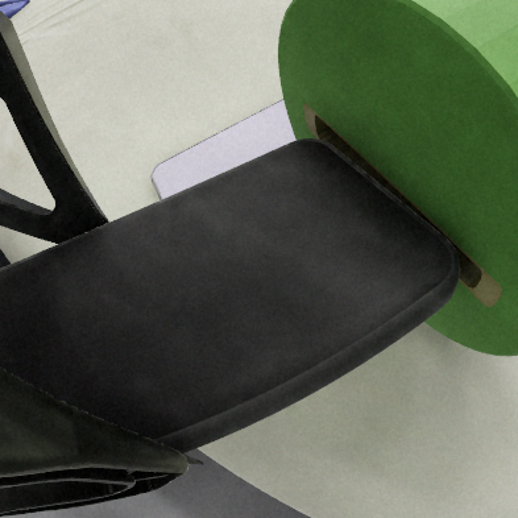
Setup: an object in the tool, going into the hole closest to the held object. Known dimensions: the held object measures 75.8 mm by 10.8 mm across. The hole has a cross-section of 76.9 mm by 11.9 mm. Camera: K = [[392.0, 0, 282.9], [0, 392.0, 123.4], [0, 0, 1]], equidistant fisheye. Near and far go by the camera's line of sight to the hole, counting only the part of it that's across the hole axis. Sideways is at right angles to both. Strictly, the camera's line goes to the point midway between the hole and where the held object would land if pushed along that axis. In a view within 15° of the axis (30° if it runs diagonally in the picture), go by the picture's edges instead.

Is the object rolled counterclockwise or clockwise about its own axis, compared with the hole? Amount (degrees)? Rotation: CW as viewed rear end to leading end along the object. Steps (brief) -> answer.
Across its leading end, its midline runs from (326, 147) to (460, 260)
Matched to the hole, that would run from (325, 135) to (456, 270)
So it's rolled about 9° counterclockwise
Final answer: 9 degrees counterclockwise
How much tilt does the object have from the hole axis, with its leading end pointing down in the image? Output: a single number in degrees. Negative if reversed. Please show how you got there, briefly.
Leading end at (383, 195)
50 mm back along its center line: (230, 276)
If it were straight, that would be at (235, 286)
The difference has a component of 10.6 px up in the image
At about 3.74 px/mm, that's 10.6 / 3.74 = 2.8 mm
Its rear end leans asin(2.8 / 50) = 3° that way, so its leading end points down in the image
Final answer: 3
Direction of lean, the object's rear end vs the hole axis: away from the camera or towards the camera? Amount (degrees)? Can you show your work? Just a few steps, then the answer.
If it were straight, the object would be seen about 66° from end-on
It's seen about 63° from end-on
Its rear end leans 66 - 63 = 3° towards the camera, so its leading end points away from the camera
Final answer: 3 degrees towards
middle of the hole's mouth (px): (386, 193)
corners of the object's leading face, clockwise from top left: (324, 135), (463, 247), (458, 271), (328, 158)
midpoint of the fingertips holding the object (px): (119, 329)
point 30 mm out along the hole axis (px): (302, 247)
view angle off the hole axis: 66 degrees
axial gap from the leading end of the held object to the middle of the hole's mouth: 1.2 mm
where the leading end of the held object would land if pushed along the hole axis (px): (386, 193)
